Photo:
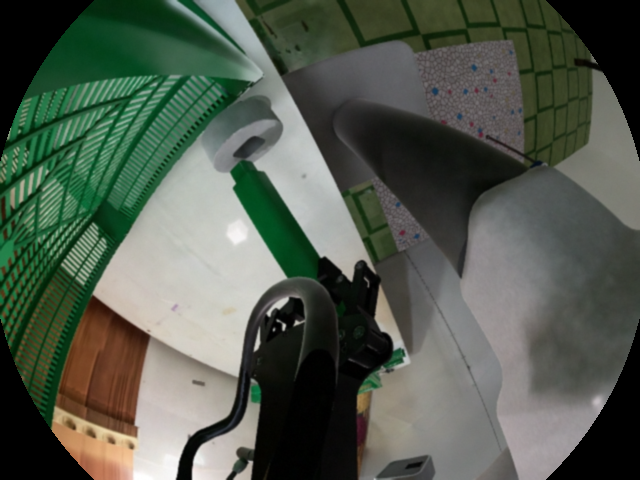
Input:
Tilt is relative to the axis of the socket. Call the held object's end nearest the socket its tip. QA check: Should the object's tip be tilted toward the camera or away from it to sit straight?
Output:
The tip should be tilted 5° toward the camera.
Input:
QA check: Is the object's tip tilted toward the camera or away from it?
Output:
The tip is tilted 5° away from the camera.
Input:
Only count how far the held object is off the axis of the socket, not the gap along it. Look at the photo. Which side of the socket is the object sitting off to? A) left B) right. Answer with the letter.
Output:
A
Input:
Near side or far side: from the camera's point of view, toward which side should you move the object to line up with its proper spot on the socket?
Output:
Near side
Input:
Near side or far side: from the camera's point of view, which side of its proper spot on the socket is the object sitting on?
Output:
Far side
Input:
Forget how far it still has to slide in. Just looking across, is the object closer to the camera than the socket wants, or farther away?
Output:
farther away
